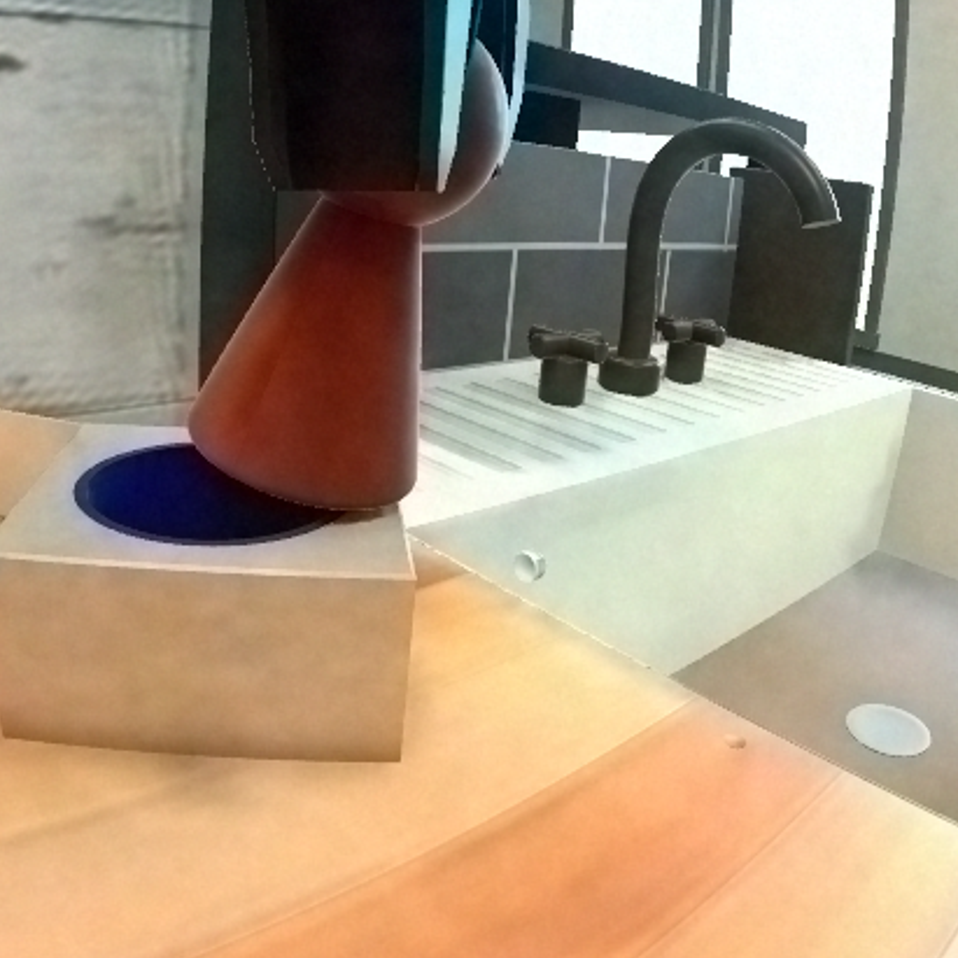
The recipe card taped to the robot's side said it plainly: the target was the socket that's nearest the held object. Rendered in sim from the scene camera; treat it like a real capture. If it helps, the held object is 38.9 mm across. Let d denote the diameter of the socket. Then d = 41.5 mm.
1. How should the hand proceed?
Tilt the held object's back end 12.7° left and 6.7° farther from the camera, pivoting on its bottom. Shift the held object 14.2 mm left and 3.1 mm closer to the camera. Then slide it straight in.
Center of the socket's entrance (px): [214, 486]
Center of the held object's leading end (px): [301, 450]
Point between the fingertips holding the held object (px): [392, 183]
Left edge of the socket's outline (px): [88, 482]
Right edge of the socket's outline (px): [341, 488]
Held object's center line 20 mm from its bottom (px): [334, 338]
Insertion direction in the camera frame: [-0.06, 0.96, 0.27]
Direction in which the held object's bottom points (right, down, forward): [-0.29, 0.90, 0.33]
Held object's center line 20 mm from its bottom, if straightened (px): [305, 331]
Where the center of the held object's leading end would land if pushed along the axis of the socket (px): [300, 481]
